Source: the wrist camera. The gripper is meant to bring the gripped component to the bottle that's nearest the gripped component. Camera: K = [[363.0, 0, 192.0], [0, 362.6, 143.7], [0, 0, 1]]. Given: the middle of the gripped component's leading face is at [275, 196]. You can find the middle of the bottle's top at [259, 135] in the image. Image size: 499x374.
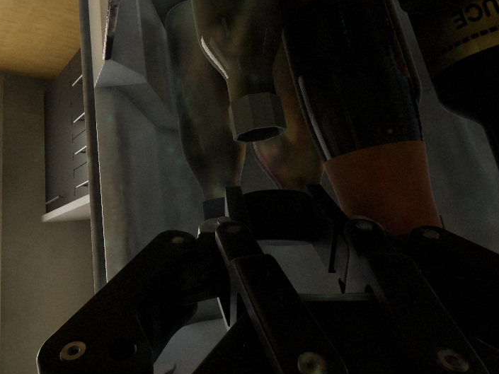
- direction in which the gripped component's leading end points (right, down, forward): [0.03, -0.94, 0.34]
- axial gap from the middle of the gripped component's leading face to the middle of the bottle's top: 30.0 mm
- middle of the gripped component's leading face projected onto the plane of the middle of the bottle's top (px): [262, 132]
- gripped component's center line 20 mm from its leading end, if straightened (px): [284, 243]

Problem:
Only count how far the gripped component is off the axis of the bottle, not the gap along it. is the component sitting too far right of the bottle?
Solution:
yes

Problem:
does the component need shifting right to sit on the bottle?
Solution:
no

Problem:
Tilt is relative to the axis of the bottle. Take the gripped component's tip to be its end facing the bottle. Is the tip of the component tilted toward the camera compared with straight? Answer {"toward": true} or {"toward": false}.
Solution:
{"toward": false}

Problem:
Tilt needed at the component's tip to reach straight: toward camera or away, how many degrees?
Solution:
Toward, 7°

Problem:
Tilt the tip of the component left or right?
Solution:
Left

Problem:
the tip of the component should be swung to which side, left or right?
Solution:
left

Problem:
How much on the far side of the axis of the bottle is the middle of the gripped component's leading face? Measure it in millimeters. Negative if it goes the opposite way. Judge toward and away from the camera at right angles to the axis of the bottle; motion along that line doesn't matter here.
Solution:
-3.7

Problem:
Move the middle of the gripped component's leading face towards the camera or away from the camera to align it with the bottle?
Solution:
away
